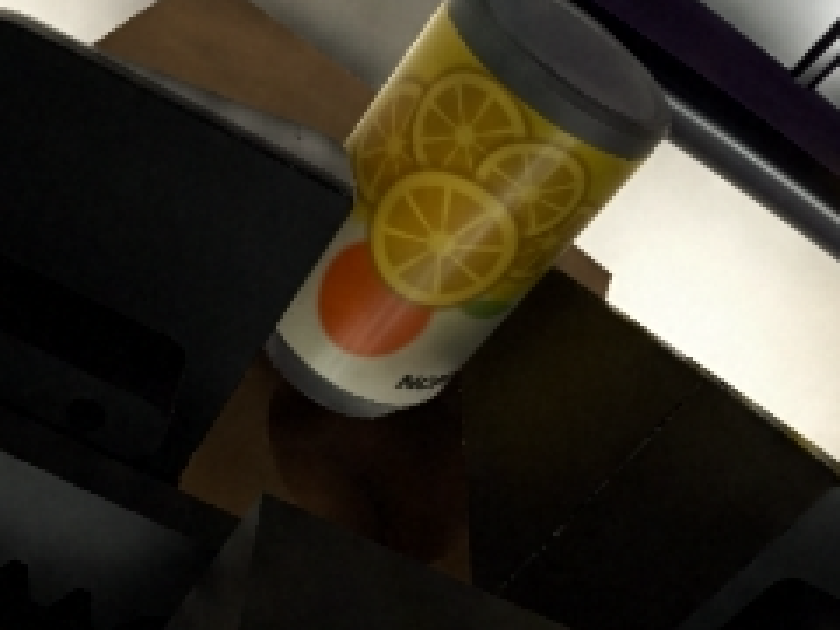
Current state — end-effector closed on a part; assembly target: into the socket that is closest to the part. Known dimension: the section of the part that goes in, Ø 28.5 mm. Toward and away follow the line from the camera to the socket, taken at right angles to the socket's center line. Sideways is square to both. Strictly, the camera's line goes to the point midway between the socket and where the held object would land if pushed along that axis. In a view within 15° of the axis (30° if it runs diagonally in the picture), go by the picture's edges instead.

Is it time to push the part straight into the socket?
Not yet. Tilt the part's back end 5° toward the camera, pivoting on its leading end. Move the part 14 mm right. Then guide it straight in.
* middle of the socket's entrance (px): (379, 452)
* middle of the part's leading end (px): (335, 347)
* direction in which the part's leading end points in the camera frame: [-0.50, 0.59, 0.63]
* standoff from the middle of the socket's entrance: 7 mm
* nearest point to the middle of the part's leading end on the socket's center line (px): (407, 425)
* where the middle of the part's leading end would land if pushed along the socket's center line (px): (310, 377)
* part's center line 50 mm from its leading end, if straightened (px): (559, 79)
